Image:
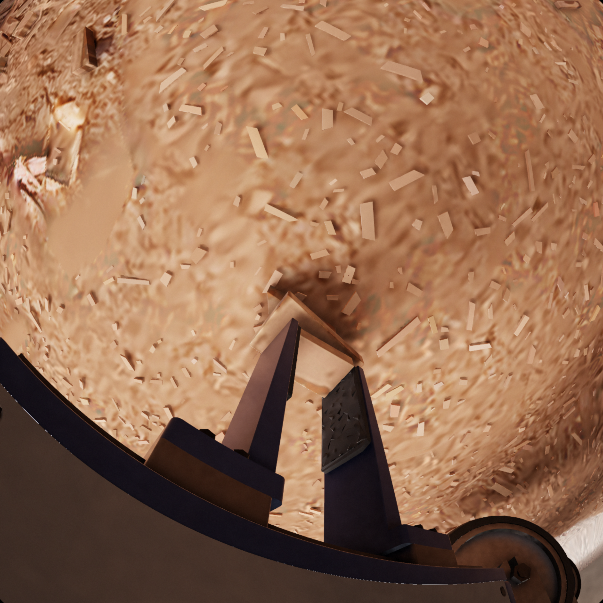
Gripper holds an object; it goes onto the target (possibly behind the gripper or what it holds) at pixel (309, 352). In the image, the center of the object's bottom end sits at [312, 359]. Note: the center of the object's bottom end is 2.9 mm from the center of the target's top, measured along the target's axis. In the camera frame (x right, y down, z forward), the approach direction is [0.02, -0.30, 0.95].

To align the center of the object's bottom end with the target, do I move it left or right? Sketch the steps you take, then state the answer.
Leading end at [312, 359], target at [309, 352]
Gap along the axis ≈ 2.9 mm
Pushed straight on, it lands at [312, 356]
Its miss has a component of 2.2 px right
Scale that way ≈ 1.95 px/mm
Offset = 2.2 / 1.95 = 1.1 mm
Final answer: left
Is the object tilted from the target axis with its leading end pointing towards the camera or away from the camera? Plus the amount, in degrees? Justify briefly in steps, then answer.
Leading end at [312, 359]
10 mm back along its center line: [312, 369]
If it were straight, that would be at [312, 369]
The difference has a component of 0.0 px towards the camera
At about 1.79 px/mm, that's 0.0 / 1.79 = 0.0 mm
Its back end leans asin(0.0 / 10) = 0° that way
Final answer: 0°
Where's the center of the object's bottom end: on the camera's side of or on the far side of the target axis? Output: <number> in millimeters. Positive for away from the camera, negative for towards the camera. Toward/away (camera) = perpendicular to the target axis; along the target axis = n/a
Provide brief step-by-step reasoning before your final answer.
Leading end at [312, 359], target at [309, 352]
Gap along the axis ≈ 2.9 mm
Pushed straight on, it lands at [312, 356]
Its miss has a component of 4.5 px away from the camera
Scale that way ≈ 1.71 px/mm
Offset = 4.5 / 1.71 = 2.6 mm
Final answer: 2.6
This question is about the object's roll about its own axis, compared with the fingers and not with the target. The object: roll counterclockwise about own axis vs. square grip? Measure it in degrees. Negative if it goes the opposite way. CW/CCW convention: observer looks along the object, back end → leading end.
4
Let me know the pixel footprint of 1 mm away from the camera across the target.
1.7
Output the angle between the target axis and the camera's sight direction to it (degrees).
28
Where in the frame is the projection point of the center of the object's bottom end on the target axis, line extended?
[309, 354]
